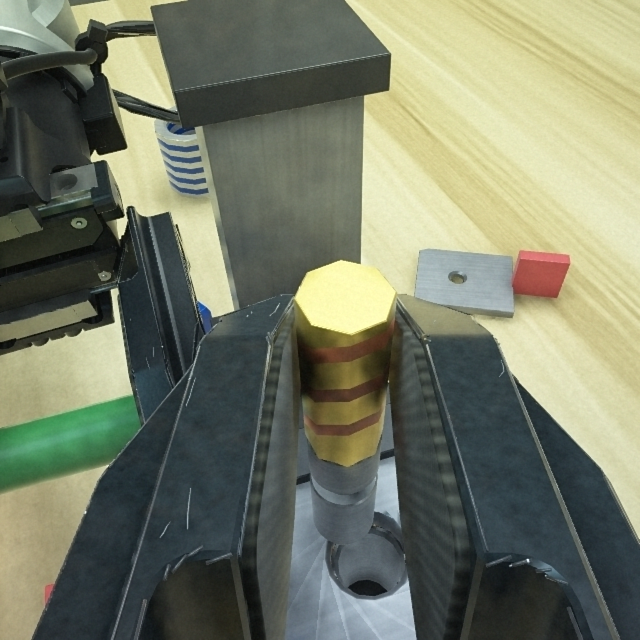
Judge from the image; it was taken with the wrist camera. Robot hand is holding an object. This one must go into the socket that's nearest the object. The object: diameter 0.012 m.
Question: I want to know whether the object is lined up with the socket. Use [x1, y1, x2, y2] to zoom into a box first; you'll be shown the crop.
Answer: [210, 340, 510, 640]
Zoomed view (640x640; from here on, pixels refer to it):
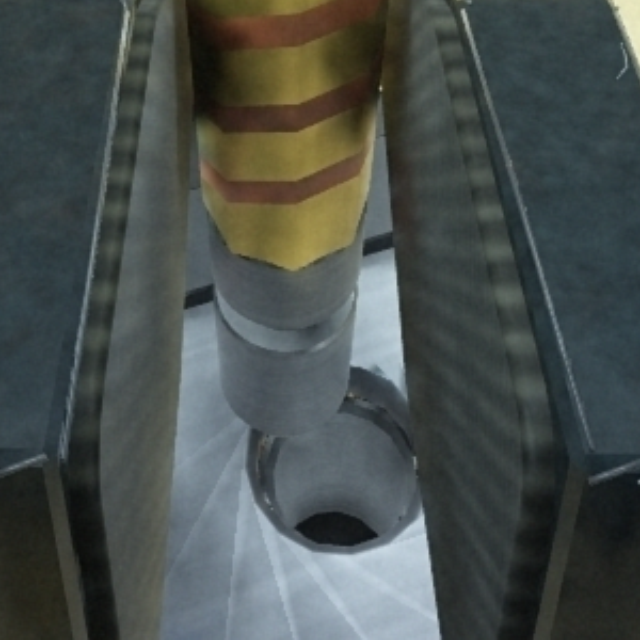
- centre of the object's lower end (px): (284, 384)
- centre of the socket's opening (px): (338, 455)
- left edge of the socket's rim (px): (249, 451)
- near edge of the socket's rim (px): (337, 550)
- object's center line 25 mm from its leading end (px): (285, 258)
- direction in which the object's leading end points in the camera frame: [0.03, 0.66, 0.75]
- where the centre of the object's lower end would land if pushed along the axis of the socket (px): (284, 391)
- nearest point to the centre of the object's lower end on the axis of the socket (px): (338, 448)

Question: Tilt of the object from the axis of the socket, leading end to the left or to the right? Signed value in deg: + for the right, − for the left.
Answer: -1

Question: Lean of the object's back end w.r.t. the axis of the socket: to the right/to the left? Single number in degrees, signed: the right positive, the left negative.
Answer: +1

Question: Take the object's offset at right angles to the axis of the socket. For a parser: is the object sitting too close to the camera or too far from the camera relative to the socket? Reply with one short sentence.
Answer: It is too far from the camera.

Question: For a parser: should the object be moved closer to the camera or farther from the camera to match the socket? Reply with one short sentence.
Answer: It should be moved closer to the camera.
